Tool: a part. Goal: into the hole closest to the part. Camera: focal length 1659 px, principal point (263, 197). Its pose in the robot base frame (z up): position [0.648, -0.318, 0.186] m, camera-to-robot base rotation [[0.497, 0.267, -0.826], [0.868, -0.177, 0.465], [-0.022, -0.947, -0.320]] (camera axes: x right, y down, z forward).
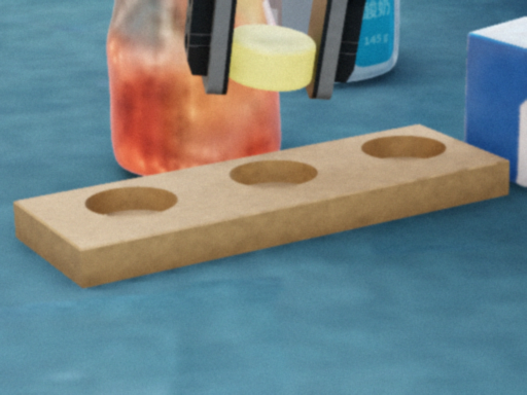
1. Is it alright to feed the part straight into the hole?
No. Swing the part's tail end 8.4 degrees left and 5.3 degrees to the far side, pivoting on its leading end. Move the part 1.3 mm right and 4.1 mm to the far side. Then push it straight in.

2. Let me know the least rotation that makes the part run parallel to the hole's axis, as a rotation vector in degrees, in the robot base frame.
[5, -9, 0]

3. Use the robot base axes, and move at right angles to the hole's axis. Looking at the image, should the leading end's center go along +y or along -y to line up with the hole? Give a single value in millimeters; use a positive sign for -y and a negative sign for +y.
-3.2

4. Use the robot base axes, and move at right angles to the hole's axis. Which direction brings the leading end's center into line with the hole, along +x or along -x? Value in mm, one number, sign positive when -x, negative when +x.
2.9

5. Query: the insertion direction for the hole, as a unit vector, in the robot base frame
[0.00, 0.00, -1.00]

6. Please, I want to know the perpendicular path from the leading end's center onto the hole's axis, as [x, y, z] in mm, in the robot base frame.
[-2.9, 3.2, 0.0]
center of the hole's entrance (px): (273, 173)
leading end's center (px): (267, 76)
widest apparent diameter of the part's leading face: 88 px
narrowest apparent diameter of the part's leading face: 29 px
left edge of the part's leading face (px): (223, 71)
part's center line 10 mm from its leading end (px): (271, 48)
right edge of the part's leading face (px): (310, 81)
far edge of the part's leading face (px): (267, 62)
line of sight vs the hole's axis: 72.2 degrees

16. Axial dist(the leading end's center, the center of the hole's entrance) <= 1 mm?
no
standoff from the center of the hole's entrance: 35.2 mm
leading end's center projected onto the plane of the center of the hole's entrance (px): (269, 177)
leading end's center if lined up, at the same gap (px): (271, 73)
